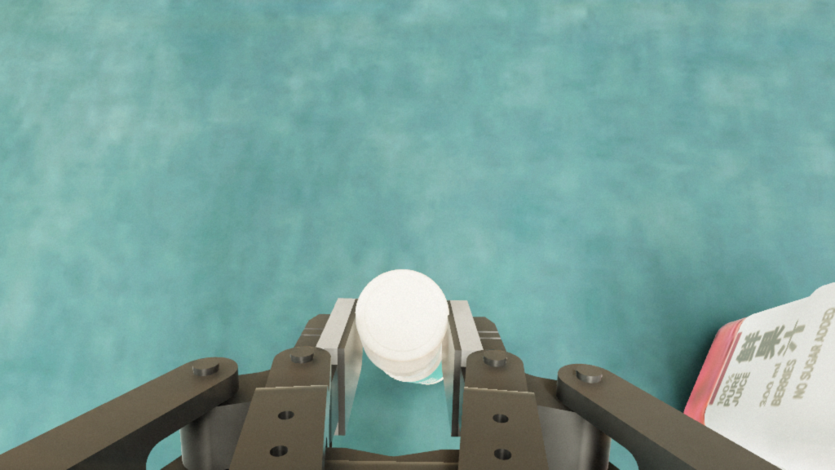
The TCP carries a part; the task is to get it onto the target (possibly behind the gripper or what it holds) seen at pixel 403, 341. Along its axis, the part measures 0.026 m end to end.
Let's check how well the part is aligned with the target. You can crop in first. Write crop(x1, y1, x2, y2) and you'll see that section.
crop(340, 280, 470, 410)
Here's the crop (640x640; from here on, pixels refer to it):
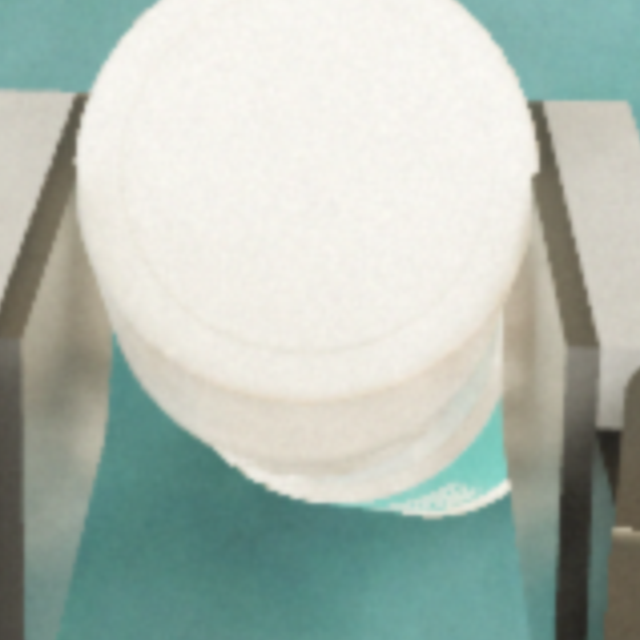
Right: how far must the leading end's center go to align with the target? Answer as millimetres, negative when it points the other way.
-0.2
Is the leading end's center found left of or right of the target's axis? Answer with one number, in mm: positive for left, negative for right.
-0.2
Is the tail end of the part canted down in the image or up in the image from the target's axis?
up
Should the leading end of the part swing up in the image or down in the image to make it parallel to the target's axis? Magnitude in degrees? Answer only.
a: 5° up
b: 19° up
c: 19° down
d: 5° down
a
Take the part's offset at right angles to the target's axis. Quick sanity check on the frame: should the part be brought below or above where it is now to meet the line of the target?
Below
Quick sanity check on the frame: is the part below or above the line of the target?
Above
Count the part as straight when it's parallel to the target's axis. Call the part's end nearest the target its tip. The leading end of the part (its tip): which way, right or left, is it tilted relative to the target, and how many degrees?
Left, 9°
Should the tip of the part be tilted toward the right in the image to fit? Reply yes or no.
yes
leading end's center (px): [304, 263]
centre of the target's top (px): [312, 303]
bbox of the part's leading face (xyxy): [104, 70, 503, 468]
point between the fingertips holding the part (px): [307, 295]
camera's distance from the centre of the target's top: 17.2 cm
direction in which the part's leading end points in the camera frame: [-0.03, 0.38, 0.93]
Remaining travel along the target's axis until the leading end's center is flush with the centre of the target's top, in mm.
Hard to tell when looking along the axis: roughly 0 to 12 mm. A look from the side would settle it.
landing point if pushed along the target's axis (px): [315, 272]
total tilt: 10°
